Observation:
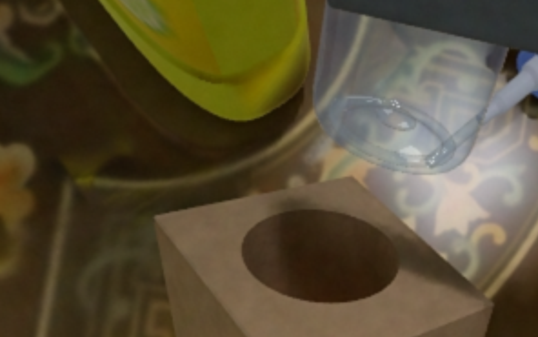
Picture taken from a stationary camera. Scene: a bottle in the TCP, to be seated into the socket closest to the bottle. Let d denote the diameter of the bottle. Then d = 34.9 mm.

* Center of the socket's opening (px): (322, 252)
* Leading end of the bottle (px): (391, 135)
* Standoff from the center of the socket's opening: 26.2 mm
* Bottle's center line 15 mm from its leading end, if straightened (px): (401, 60)
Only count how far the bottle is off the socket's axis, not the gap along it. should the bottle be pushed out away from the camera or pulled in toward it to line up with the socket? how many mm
pulled in toward the camera, 8.9 mm
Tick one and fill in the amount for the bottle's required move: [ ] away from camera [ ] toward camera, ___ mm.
Toward camera, 8.9 mm
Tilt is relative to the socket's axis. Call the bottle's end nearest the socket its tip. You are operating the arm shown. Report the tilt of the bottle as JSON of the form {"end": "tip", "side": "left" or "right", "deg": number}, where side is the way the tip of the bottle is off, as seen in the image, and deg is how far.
{"end": "tip", "side": "left", "deg": 6.6}
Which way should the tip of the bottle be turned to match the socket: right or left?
Right
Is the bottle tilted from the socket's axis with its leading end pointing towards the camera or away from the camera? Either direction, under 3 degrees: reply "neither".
neither
